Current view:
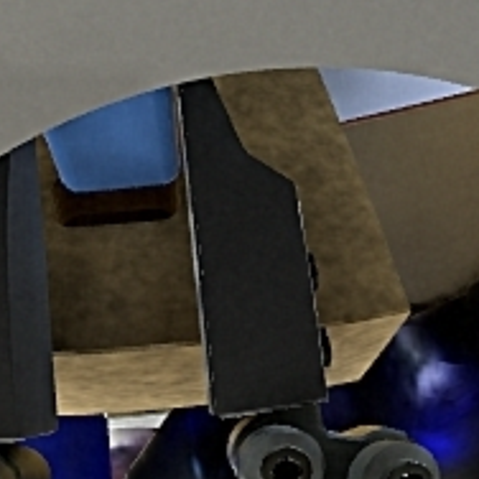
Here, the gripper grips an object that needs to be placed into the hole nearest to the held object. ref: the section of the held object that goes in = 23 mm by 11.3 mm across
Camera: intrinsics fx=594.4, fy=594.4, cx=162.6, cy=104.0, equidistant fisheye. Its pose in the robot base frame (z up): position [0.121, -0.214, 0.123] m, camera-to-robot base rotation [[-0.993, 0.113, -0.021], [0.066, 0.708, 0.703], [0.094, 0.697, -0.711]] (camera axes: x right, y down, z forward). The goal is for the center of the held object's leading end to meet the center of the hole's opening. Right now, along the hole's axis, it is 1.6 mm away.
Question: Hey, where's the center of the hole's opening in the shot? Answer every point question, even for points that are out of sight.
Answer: (114, 195)
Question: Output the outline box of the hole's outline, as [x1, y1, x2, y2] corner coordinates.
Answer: [50, 166, 179, 226]
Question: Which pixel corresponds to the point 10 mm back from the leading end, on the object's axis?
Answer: (115, 140)
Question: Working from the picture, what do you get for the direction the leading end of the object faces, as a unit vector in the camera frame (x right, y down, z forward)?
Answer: [0.08, 0.66, 0.75]
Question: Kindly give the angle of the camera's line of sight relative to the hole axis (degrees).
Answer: 37
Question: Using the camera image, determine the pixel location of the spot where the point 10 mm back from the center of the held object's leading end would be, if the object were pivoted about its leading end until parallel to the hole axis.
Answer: (119, 137)
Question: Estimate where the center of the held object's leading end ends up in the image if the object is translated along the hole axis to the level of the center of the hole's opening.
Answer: (123, 177)
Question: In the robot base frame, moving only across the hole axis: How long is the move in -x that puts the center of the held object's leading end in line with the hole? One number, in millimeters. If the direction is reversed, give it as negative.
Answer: -2.0
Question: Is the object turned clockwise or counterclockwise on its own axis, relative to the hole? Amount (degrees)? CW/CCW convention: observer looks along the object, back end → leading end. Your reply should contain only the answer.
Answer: 1 degree clockwise
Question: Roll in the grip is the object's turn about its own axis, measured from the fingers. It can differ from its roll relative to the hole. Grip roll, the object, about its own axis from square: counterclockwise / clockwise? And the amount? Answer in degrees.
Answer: 1 degree clockwise
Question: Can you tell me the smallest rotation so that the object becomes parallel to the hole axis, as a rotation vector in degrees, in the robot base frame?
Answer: [3, 0, -4]
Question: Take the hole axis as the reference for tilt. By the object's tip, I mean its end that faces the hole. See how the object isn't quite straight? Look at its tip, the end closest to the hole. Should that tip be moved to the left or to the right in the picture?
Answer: Left
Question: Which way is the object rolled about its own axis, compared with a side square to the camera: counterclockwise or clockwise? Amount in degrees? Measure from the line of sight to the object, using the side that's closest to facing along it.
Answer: 8 degrees clockwise
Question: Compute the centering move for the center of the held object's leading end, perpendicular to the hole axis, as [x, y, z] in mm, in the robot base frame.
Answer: [2.0, -0.1, 4.5]
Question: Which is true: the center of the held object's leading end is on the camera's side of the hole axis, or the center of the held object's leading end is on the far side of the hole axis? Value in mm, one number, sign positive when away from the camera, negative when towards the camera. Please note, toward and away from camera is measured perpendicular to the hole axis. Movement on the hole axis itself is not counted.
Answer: +4.4
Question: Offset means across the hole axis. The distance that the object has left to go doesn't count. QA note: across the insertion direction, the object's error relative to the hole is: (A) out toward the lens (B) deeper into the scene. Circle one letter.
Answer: B
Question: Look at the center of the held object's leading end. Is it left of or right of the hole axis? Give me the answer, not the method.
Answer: Right
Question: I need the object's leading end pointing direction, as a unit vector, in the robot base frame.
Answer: [-0.02, 1.00, -0.06]
